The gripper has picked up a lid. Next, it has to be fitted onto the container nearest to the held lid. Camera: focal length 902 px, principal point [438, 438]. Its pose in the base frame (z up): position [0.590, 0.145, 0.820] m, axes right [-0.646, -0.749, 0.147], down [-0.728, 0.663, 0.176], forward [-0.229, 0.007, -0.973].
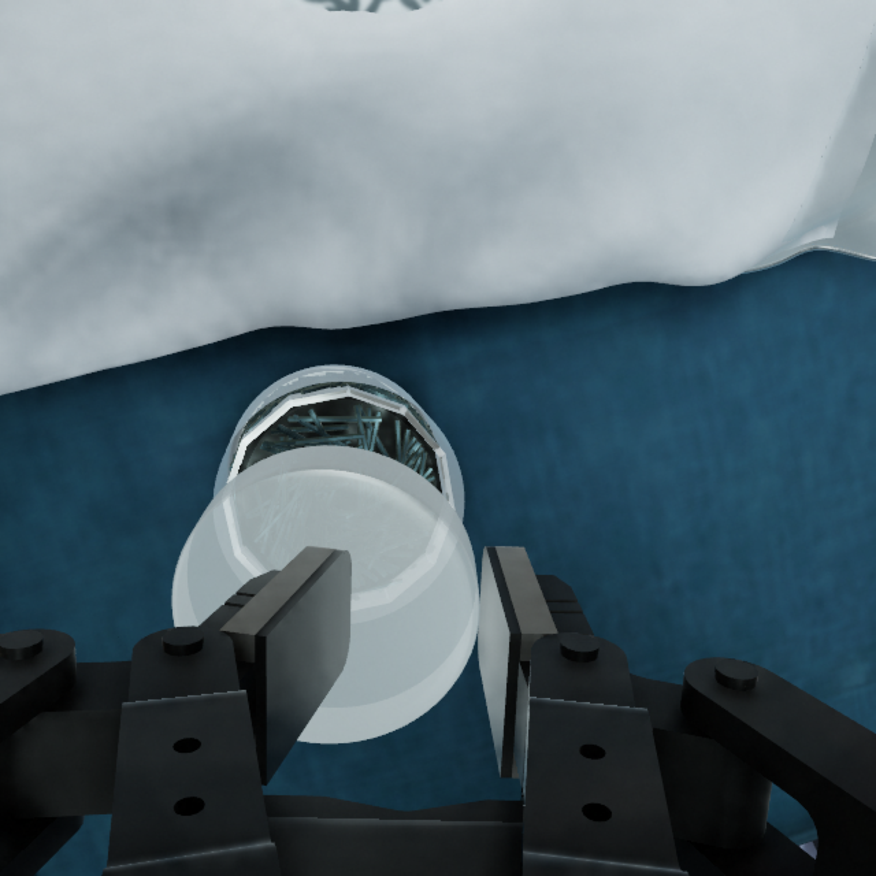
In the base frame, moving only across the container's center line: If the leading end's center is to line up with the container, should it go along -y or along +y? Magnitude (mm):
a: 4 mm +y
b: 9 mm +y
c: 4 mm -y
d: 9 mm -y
d
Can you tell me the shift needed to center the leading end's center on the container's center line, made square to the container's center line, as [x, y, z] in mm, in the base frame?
[5.9, -8.6, 0.0]
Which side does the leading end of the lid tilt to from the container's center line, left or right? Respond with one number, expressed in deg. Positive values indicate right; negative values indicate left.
+8
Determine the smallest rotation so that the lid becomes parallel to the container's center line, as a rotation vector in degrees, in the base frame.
[10, 0, 0]
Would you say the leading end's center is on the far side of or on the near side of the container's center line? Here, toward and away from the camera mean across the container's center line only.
Far side
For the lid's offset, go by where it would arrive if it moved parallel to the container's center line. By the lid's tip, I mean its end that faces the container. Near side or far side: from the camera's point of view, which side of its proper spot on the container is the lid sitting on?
Far side
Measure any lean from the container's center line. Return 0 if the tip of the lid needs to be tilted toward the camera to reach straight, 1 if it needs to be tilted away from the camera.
1
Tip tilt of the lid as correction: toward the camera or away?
As correction, the tip should be tilted 6° away from the camera.
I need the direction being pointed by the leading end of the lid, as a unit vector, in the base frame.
[0.01, -0.18, -0.98]
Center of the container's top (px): [341, 504]
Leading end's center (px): [332, 582]
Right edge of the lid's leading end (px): [476, 570]
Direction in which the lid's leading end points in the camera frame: [-0.02, -0.30, 0.96]
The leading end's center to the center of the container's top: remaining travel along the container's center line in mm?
Can't tell exactly from nearly end-on: roughly 12 to 32 mm. A side view would settle it.
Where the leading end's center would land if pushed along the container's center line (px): [329, 552]
